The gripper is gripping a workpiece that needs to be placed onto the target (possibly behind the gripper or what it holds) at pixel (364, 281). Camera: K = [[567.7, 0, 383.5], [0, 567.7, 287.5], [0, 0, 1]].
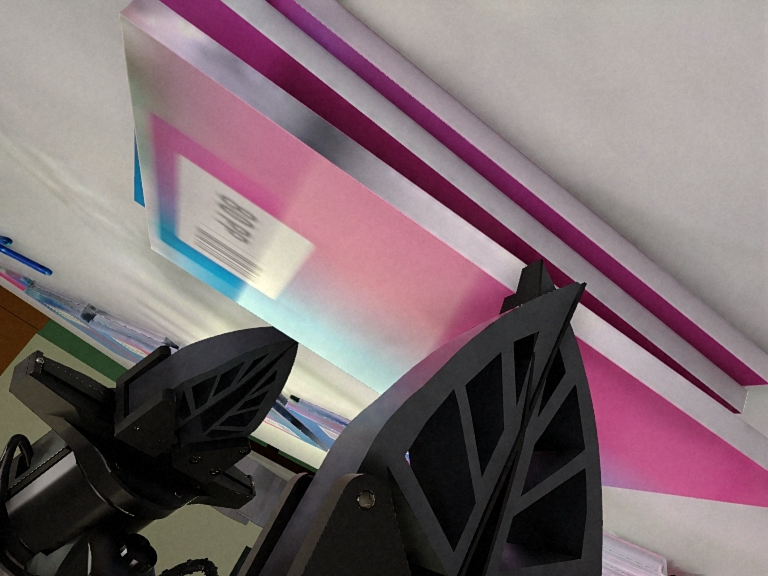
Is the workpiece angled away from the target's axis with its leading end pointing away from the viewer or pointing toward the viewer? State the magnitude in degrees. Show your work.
If it were straight, the workpiece would be seen about 70° from end-on
It's seen about 71° from end-on
Its rear end leans 71 - 70 = 1° away from the viewer, so its leading end points toward the viewer
Answer: 1° toward

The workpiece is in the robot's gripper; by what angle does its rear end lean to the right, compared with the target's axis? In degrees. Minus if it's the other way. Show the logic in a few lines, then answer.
Leading end at [406, 327]
10 mm back along its center line: [393, 351]
If it were straight, that would be at [393, 351]
The difference has a component of 0.1 px to the left
At about 2.97 px/mm, that's 0.1 / 2.97 = 0.0 mm
Its rear end leans asin(0.0 / 10) = 0° that way
Answer: 0

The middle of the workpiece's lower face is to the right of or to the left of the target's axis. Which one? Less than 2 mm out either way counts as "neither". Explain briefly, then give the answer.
Leading end at [406, 327], target at [364, 281]
Gap along the axis ≈ 13.3 mm
Pushed straight on, it lands at [423, 296]
Its miss has a component of 58.9 px to the right
Scale that way ≈ 2.74 px/mm
Offset = 58.9 / 2.74 = 21.5 mm
Answer: right

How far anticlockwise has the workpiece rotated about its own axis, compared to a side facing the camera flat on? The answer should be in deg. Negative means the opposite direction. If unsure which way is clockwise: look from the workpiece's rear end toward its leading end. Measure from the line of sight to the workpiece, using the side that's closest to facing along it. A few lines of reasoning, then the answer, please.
Across its leading end, its midline runs from [155, 160] to [619, 468]
Square to the camera, that would run from [165, 194] to [664, 468]
So it's rolled about 14° clockwise
Answer: -14

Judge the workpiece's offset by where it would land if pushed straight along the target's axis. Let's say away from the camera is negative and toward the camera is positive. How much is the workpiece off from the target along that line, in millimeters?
+15.5 mm

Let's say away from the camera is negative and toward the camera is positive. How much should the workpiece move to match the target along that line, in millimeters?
-15.5 mm

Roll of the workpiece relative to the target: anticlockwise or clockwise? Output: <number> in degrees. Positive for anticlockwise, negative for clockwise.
4

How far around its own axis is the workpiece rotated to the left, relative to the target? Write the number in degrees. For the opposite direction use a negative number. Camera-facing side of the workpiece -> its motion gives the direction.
4
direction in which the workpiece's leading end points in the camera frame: [0.47, -0.80, 0.37]
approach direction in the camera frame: [0.46, -0.80, 0.38]
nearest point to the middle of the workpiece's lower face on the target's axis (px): [346, 309]
